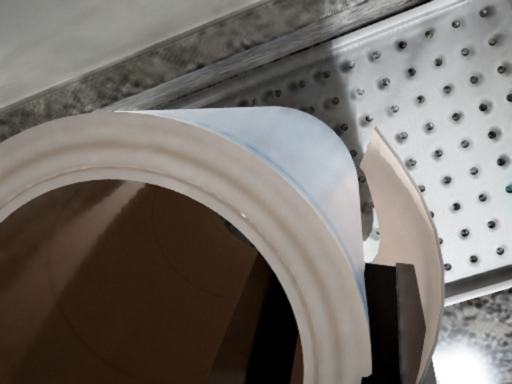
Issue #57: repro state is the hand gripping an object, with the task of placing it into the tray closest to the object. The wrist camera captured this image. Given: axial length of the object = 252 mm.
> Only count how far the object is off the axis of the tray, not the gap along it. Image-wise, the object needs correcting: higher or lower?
Lower

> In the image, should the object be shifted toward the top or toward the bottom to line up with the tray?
Toward the bottom
